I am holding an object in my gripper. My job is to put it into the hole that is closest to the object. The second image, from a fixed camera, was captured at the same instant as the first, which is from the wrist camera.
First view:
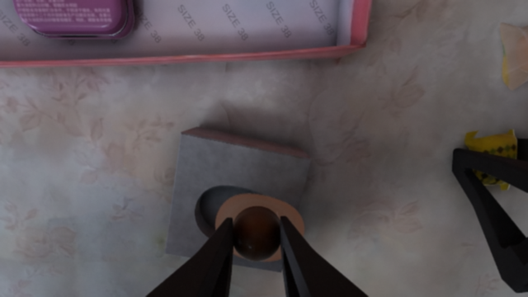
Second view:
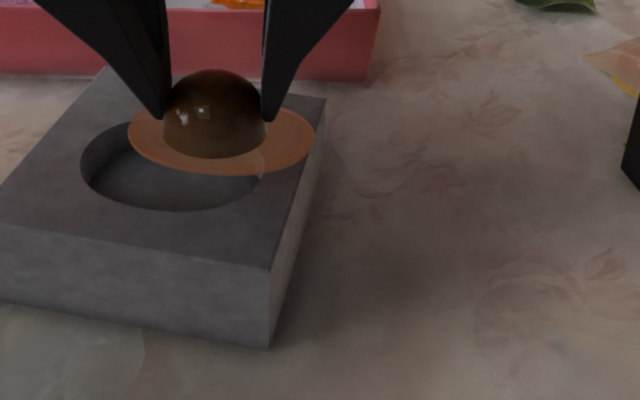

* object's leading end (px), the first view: (260, 226)
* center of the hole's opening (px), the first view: (237, 216)
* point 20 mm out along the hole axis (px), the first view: (233, 237)
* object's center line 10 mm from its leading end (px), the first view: (260, 236)
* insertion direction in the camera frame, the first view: [-0.03, -0.21, 0.98]
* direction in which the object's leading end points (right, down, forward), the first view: [-0.02, -0.13, 0.99]
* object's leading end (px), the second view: (222, 132)
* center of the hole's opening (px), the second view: (173, 160)
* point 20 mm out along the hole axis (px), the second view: (167, 98)
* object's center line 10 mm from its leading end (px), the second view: (221, 98)
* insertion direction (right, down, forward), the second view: [-0.06, 0.75, 0.66]
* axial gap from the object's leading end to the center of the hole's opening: 10 mm
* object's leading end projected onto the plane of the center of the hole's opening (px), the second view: (224, 162)
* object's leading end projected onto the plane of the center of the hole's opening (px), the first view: (260, 216)

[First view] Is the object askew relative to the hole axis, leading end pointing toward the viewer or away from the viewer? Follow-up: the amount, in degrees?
4.5° away

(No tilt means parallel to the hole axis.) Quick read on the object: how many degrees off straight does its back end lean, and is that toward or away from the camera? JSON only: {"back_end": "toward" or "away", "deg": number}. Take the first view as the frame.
{"back_end": "toward", "deg": 4.5}
